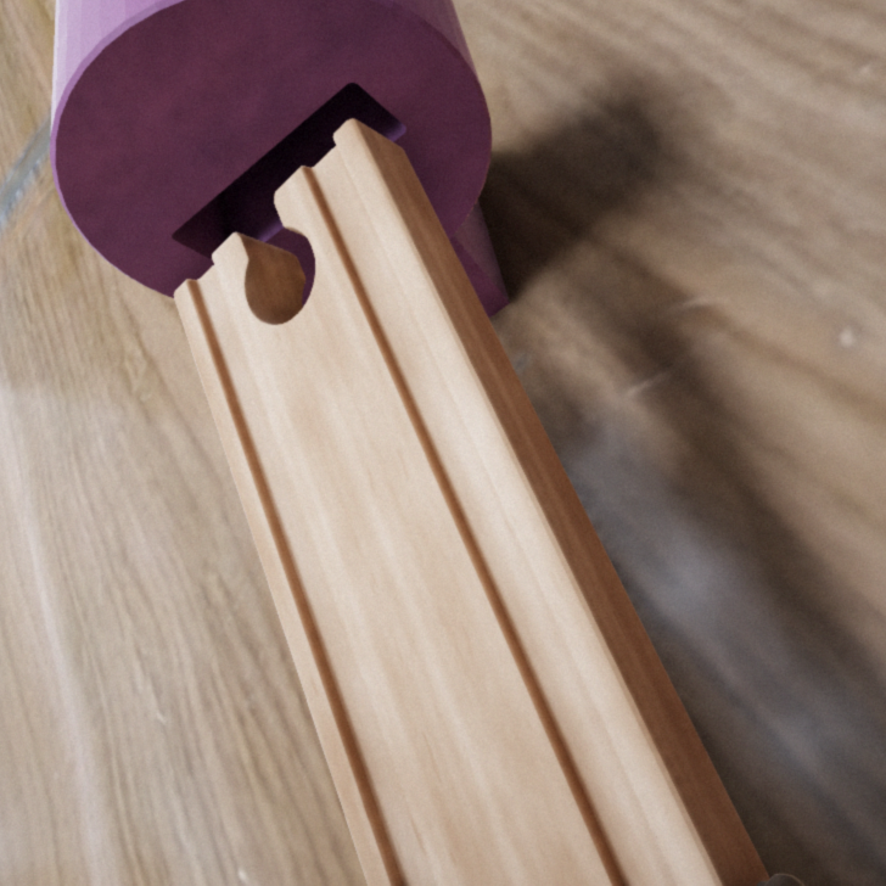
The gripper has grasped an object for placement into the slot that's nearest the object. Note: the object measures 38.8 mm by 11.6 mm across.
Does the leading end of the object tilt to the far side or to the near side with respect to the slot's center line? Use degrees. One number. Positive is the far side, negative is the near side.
-5.0

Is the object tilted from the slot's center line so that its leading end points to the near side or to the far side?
near side

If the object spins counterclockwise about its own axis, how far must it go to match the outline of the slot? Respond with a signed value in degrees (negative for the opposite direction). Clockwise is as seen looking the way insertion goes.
-1.7

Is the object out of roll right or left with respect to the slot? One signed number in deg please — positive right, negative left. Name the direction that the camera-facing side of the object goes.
-1.7

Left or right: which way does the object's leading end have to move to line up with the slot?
right

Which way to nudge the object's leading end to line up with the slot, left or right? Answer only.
right

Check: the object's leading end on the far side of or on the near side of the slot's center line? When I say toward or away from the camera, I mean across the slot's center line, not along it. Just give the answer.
near side

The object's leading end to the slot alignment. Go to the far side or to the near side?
far side

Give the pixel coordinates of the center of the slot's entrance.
[284, 185]

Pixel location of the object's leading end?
[282, 221]

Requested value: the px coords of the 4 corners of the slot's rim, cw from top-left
[168, 237], [352, 79], [409, 129], [229, 269]

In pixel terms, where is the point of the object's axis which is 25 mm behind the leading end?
[341, 367]

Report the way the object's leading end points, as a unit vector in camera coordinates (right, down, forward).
[-0.37, -0.85, 0.36]

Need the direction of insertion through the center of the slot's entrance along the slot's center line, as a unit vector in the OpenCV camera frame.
[-0.18, -0.86, 0.47]

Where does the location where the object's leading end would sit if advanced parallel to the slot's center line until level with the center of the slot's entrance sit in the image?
[274, 170]

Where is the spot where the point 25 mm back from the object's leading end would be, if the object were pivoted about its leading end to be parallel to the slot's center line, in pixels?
[303, 367]

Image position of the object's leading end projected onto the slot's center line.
[291, 235]

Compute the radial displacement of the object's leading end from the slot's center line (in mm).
3
